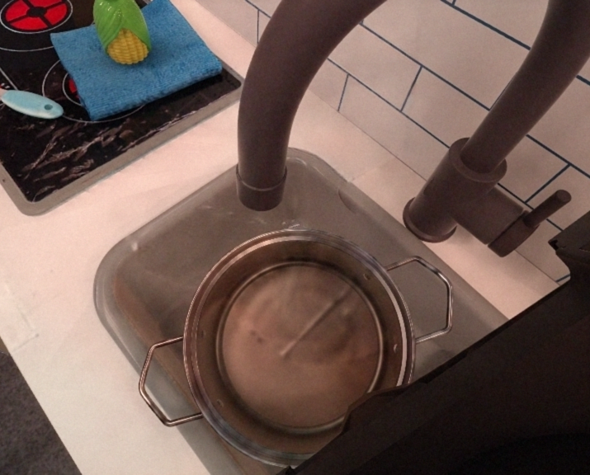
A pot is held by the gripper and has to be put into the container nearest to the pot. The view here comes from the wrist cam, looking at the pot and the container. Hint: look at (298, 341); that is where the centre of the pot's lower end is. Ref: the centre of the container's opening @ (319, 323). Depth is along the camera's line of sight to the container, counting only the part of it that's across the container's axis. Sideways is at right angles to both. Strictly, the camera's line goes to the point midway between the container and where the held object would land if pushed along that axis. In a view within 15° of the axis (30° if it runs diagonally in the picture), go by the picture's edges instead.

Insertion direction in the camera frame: [-0.06, 0.47, 0.88]
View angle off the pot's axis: 4°
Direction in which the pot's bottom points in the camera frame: [0.11, 0.32, 0.94]
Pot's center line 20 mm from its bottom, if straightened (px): (303, 332)
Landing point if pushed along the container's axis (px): (294, 350)
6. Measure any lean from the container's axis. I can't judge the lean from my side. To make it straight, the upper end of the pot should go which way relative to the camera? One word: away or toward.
away
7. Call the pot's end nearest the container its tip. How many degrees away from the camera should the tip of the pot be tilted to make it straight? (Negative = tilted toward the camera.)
-13°
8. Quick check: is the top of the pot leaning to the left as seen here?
Yes.
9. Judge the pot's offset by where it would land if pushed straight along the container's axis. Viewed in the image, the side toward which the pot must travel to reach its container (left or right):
Right
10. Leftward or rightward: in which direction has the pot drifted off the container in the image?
Leftward
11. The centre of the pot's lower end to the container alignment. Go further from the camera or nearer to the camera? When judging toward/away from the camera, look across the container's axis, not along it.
Further
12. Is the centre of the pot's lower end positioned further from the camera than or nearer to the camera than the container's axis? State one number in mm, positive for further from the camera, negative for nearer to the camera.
-21.3
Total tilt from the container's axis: 13°
